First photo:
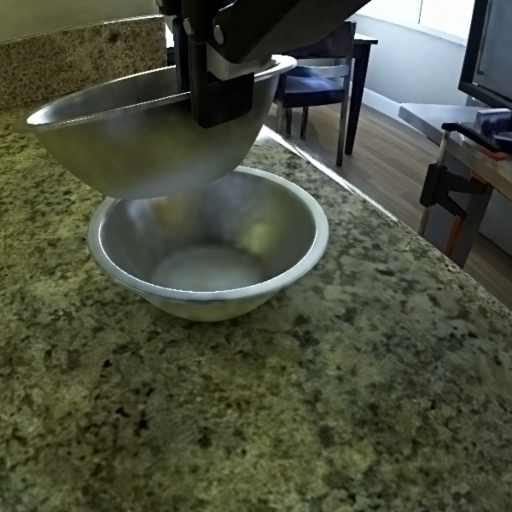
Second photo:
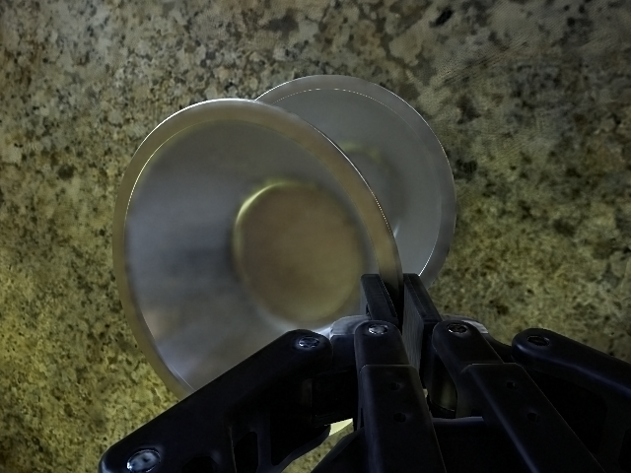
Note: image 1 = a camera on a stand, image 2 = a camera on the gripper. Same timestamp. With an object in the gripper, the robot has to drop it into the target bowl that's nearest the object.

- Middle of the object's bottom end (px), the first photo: (171, 171)
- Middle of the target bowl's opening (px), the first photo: (207, 217)
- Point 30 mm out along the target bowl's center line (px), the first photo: (206, 170)
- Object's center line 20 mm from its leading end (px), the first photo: (163, 135)
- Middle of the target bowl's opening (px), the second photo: (320, 208)
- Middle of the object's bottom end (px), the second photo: (295, 255)
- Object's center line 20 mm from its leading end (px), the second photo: (272, 265)
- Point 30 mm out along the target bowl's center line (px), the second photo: (303, 213)
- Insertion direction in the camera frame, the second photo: [0.30, -0.13, 0.95]
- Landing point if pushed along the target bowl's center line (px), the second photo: (316, 244)
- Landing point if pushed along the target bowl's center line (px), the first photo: (175, 225)

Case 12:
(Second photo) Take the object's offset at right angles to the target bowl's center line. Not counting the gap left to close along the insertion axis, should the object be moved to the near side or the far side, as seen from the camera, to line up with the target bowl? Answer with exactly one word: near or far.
near

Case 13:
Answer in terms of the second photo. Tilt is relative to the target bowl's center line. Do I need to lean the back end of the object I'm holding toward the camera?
Yes.

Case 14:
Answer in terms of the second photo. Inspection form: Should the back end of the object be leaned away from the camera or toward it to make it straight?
The back end should be leaned 13° toward the camera.
